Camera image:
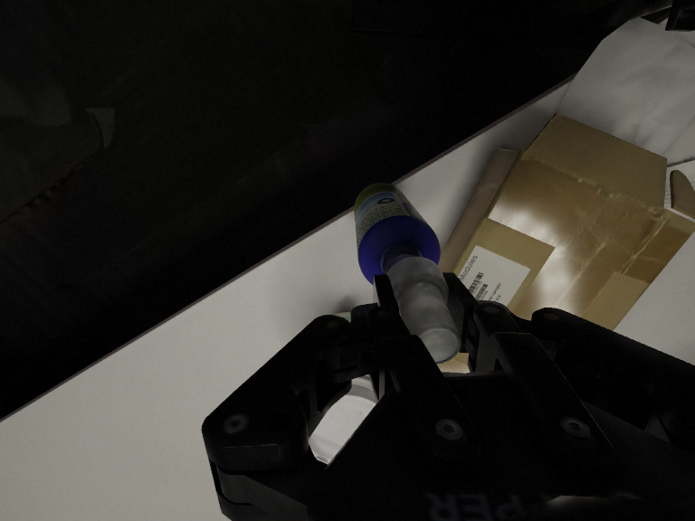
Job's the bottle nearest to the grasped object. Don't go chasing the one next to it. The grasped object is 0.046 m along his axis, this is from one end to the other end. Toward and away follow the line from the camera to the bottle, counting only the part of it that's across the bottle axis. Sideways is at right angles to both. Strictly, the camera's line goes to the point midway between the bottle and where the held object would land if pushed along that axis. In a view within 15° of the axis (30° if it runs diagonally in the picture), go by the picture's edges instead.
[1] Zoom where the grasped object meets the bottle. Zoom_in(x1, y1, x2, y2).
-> zoom_in(330, 180, 510, 360)
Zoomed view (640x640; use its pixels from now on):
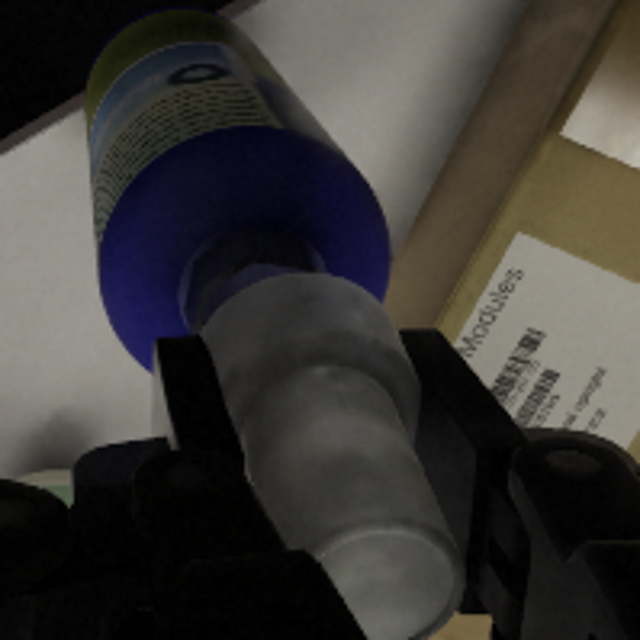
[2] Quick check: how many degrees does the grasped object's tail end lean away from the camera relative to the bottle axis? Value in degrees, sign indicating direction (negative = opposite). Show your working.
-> Leading end at (294, 363)
30 mm back along its center line: (344, 499)
If it were straight, that would be at (343, 474)
The difference has a component of 24.8 px further from the camera
At about 7.37 px/mm, that's 24.8 / 7.37 = 3.4 mm
Its tail end leans asin(3.4 / 30) = 7° that way, so its leading end points nearer to the camera
=> +7
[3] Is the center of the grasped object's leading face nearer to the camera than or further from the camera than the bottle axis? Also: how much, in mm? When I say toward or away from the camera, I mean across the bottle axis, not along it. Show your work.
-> Leading end at (294, 363), bottle at (266, 322)
Gap along the axis ≈ 21.0 mm
Pushed straight on, it lands at (268, 304)
Its miss has a component of 16.0 px nearer to the camera
Scale that way ≈ 5.87 px/mm
Offset = 16.0 / 5.87 = 2.7 mm
=> nearer, 2.7 mm
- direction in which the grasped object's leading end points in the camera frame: [-0.02, -0.48, 0.88]
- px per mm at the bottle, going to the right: 6.5
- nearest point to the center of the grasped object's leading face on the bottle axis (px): (291, 383)
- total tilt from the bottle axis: 7°
